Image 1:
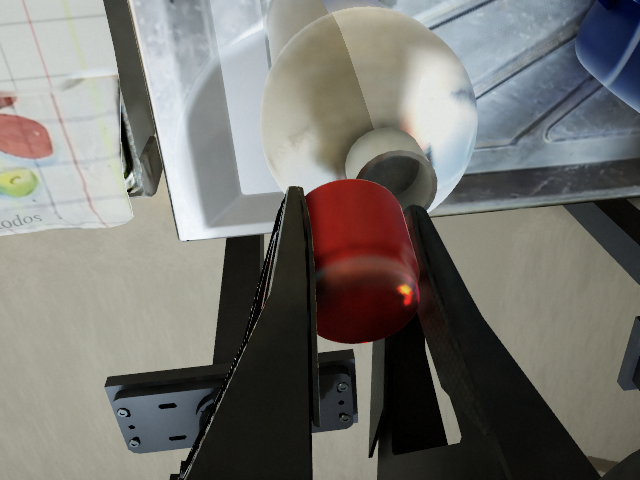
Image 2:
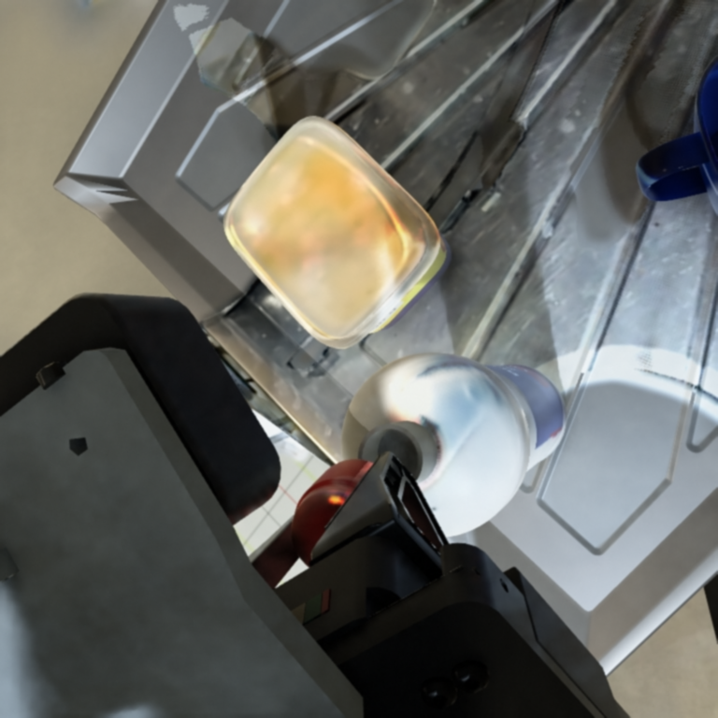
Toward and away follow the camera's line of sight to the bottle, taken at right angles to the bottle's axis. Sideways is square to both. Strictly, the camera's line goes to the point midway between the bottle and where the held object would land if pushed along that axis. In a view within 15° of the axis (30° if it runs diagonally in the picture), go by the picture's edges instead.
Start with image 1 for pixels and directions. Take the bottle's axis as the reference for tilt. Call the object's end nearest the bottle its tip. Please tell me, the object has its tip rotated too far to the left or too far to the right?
Too far to the right.
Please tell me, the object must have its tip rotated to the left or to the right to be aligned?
To the left.
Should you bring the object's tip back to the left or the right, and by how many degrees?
The left, 4°
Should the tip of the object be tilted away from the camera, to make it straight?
Yes
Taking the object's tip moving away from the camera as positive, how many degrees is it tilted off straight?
-12°
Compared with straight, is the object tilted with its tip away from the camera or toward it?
It's tilted with its tip toward the camera.
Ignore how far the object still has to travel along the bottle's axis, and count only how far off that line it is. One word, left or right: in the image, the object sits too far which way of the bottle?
left
